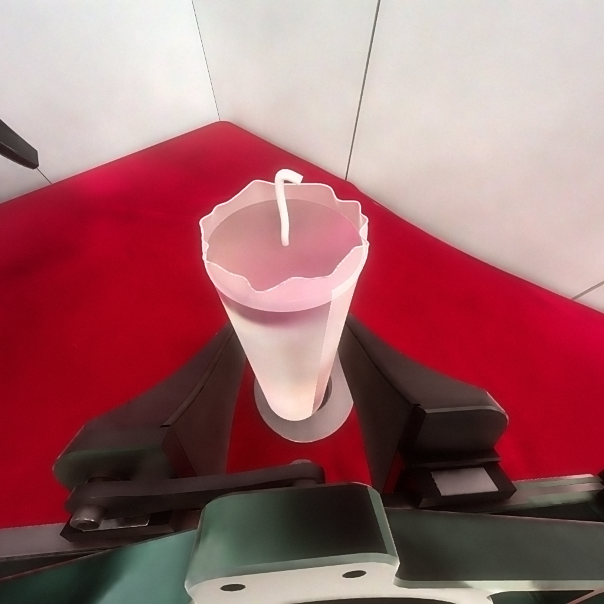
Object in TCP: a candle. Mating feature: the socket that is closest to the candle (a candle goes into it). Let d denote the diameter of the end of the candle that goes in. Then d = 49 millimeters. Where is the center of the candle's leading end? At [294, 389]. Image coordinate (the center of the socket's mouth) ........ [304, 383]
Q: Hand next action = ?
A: Swing the candle's top 4.8 degrees toward the bottom of the picture, pivoting on its bottom. Shift the candle 8.7 mm to the right and 7.4 mm toward the top of the picture. Then push it straight in.
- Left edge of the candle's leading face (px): [265, 389]
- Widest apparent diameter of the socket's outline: 57 px
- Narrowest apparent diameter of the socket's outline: 55 px
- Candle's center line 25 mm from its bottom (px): [294, 379]
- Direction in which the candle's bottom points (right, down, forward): [-0.01, 0.59, 0.81]
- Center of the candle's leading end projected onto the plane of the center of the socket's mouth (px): [294, 391]
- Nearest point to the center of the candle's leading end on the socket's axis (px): [305, 380]
